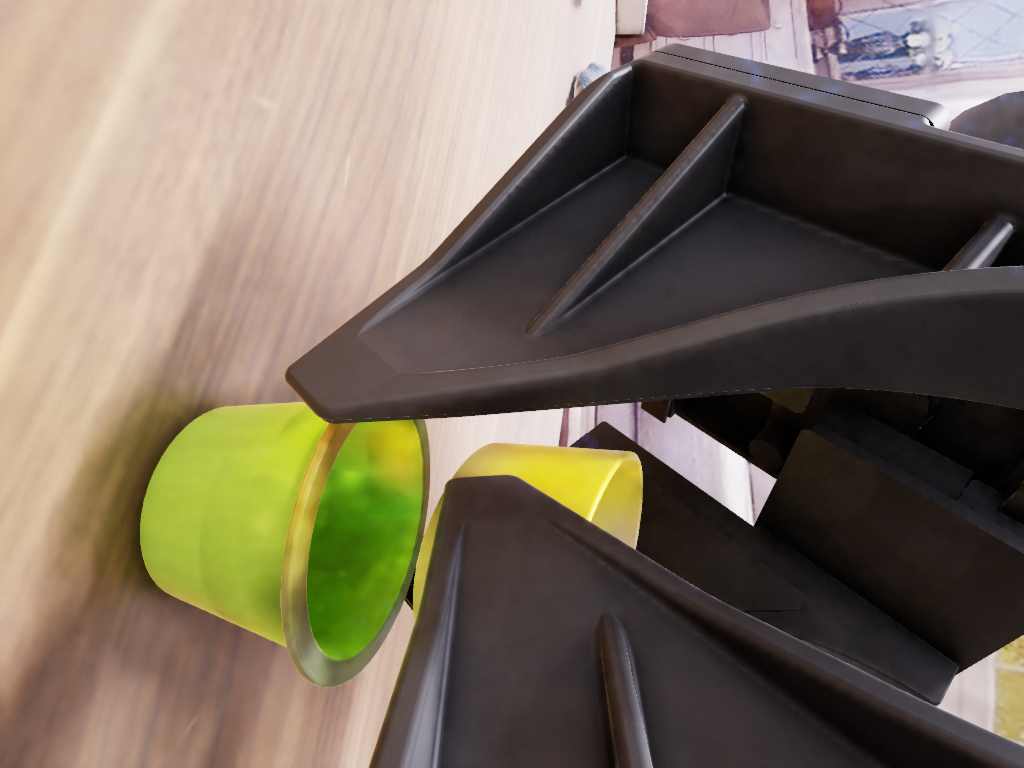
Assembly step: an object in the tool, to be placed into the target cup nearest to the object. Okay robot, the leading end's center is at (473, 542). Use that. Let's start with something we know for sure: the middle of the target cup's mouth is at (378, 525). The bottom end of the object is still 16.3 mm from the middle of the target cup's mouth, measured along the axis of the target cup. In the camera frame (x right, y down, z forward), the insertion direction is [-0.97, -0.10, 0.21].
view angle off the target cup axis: 67 degrees
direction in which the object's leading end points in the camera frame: [-0.89, -0.19, 0.42]
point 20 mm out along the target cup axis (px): (477, 542)
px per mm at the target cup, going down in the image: 5.4
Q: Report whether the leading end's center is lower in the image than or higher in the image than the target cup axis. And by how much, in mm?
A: lower, 0.2 mm
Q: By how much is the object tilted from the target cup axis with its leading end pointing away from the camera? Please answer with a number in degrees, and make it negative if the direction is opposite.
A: 11
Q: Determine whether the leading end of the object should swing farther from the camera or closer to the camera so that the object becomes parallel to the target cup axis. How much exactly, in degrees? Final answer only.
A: closer, 11 degrees
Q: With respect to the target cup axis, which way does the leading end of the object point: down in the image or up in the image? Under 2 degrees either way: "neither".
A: up
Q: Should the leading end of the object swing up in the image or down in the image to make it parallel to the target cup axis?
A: down
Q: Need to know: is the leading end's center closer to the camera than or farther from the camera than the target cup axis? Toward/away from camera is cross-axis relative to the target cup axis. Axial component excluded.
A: farther
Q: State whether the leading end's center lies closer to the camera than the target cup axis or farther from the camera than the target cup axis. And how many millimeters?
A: farther, 12.2 mm
